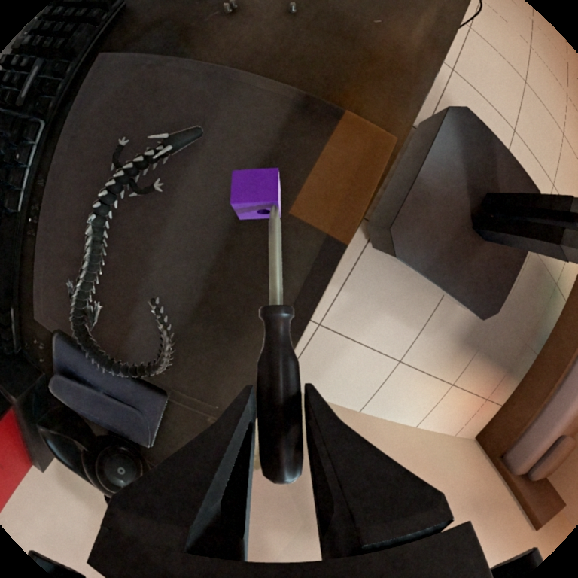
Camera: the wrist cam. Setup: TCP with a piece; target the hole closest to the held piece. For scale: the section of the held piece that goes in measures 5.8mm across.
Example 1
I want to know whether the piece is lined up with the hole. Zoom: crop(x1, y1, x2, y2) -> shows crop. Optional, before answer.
crop(240, 170, 340, 270)
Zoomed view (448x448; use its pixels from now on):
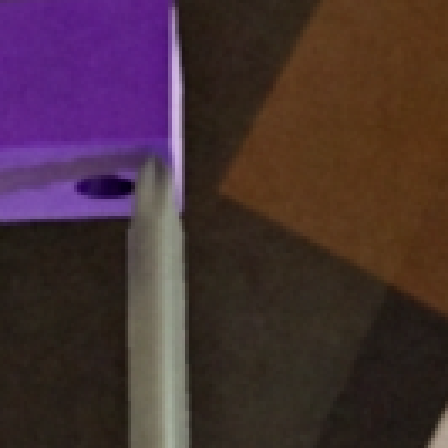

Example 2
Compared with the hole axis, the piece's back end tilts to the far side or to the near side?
Near side

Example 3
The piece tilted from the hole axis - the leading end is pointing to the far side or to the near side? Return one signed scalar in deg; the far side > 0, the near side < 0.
11

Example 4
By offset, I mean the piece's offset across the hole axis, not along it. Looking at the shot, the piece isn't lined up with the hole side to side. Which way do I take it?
Left

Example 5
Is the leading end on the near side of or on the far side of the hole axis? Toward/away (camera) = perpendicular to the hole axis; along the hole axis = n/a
Near side

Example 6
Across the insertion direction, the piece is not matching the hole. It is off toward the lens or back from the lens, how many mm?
Toward the lens, 10.2 mm.

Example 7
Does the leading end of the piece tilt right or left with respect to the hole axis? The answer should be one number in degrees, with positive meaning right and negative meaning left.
0

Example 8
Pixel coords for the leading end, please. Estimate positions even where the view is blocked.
(154,157)

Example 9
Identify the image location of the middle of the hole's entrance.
(106,187)

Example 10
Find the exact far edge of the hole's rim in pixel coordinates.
(106,199)

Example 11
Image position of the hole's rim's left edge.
(74,188)

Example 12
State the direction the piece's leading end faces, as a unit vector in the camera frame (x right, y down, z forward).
[-0.03, -0.97, 0.26]

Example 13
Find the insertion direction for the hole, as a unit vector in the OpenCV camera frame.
[-0.02, -1.00, 0.07]

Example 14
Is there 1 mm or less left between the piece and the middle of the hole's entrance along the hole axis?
Yes

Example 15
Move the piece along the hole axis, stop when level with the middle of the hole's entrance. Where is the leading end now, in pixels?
(154,155)

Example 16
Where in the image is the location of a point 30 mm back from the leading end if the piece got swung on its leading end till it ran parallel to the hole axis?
(156,416)
